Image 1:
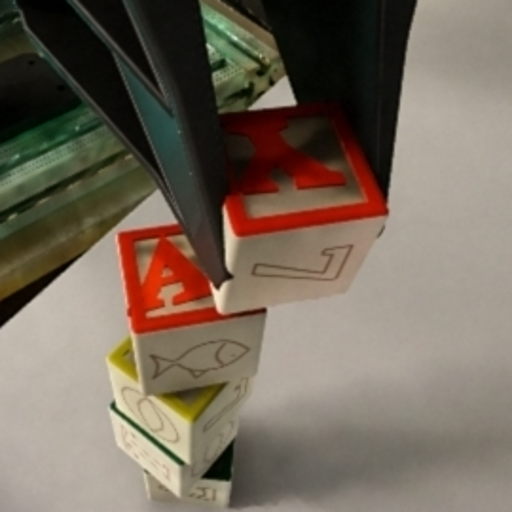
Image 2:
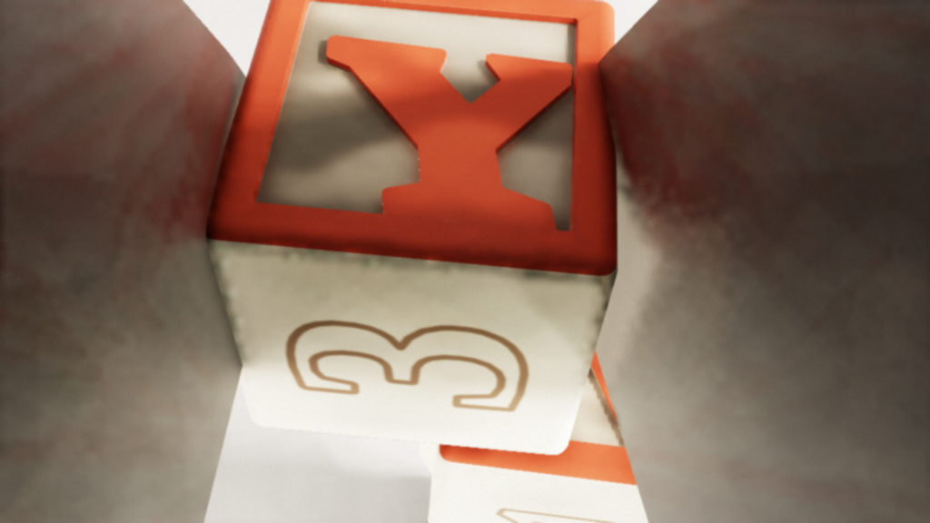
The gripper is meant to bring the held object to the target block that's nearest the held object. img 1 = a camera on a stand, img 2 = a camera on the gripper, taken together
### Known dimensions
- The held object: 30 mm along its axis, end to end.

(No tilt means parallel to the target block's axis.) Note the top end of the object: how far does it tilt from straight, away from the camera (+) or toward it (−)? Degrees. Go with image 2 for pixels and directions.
6.6°
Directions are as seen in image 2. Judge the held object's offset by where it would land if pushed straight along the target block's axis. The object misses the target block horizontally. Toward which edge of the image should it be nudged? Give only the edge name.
right
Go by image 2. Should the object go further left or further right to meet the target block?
right
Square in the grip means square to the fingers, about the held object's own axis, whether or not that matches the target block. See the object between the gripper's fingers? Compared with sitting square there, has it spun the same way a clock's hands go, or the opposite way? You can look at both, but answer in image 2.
It has spun the same way as a clock's hands, by 7.5°.
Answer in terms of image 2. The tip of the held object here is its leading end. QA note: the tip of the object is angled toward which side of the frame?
Right
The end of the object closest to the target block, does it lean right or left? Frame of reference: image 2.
It leans right.
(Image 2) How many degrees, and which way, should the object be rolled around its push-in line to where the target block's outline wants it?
1.7° clockwise.
